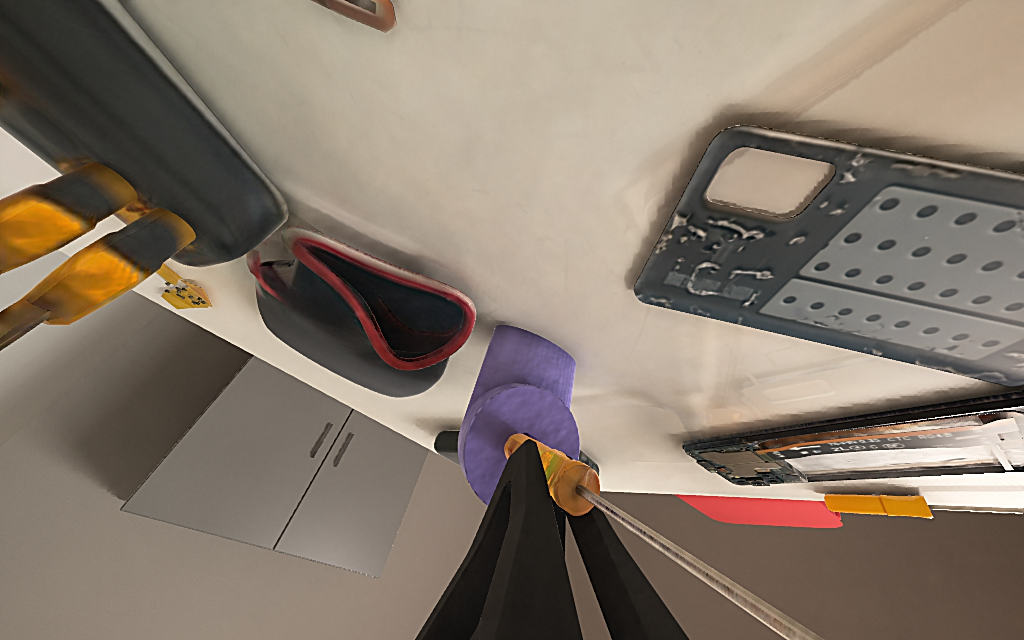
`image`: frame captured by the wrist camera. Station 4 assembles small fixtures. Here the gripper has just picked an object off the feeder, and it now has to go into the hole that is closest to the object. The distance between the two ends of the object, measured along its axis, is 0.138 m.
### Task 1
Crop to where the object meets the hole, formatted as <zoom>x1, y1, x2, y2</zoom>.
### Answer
<zoom>470, 400, 570, 500</zoom>
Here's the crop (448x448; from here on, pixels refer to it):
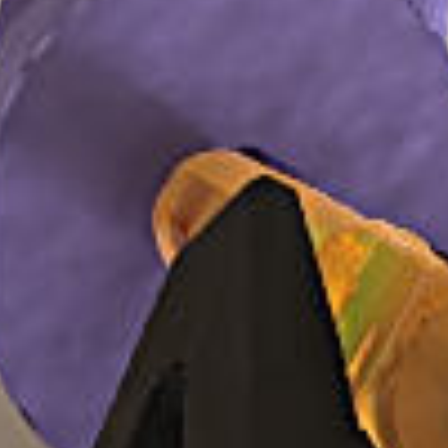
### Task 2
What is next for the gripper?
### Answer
Shift the object 4.5 mm right and 1.2 mm toward the bottom of the picture. Then guide it straight in.
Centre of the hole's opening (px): [248, 218]
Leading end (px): [207, 211]
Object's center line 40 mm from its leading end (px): [393, 337]
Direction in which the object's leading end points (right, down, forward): [-0.32, 0.13, 0.94]
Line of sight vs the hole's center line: 24.9°
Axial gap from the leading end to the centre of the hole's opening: 0.8 mm
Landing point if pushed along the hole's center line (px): [205, 209]
